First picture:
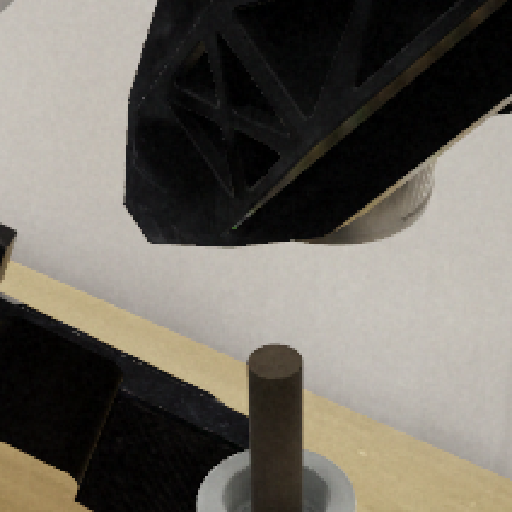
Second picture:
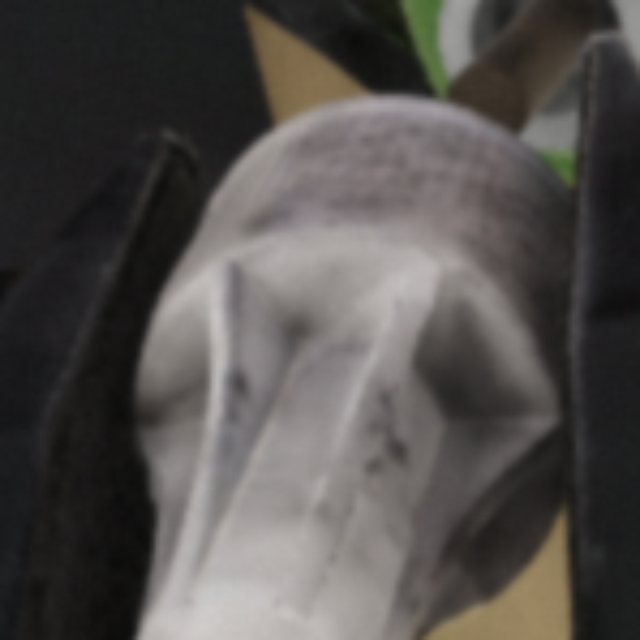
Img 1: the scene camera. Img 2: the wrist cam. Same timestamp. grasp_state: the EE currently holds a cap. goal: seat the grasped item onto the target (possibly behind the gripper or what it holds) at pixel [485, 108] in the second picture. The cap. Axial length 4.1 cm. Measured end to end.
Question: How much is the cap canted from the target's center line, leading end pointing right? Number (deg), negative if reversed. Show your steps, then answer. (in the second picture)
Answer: Leading end at (400, 294)
30 mm back along its center line: (296, 572)
If it were straight, that would be at (239, 498)
The difference has a component of 55.0 px right
At about 18.28 px/mm, that's 55.0 / 18.28 = 3.0 mm
Its tail end leans asin(3.0 / 30) = 6° that way, so its leading end points left
Answer: -6

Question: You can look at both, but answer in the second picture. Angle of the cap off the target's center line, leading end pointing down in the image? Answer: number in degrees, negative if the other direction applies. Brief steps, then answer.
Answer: Leading end at (400, 294)
30 mm back along its center line: (296, 572)
If it were straight, that would be at (239, 498)
The difference has a component of 71.1 px down in the image
At about 18.91 px/mm, that's 71.1 / 18.91 = 3.8 mm
Its tail end leans asin(3.8 / 30) = 7° that way, so its leading end points up in the image
Answer: -7

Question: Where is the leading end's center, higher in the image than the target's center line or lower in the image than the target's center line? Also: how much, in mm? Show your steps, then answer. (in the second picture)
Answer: Leading end at (400, 294), target at (485, 108)
Gap along the axis ≈ 29.2 mm
Pushed straight on, it lands at (503, 165)
Its miss has a component of 55.5 px down in the image
Scale that way ≈ 12.33 px/mm
Offset = 55.5 / 12.33 = 4.5 mm
Answer: lower, 4.5 mm
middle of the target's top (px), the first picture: (275, 359)
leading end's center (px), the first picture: (308, 170)
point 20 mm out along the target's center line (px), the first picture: (274, 225)
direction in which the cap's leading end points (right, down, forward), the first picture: [-0.17, 0.76, 0.63]
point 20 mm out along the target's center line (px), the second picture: (417, 183)
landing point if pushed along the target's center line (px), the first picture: (307, 372)

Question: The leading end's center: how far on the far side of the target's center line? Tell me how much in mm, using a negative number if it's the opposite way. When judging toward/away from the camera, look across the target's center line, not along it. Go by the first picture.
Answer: -2.5

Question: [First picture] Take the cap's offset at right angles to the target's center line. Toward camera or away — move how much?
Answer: 2.5 mm away from the camera.
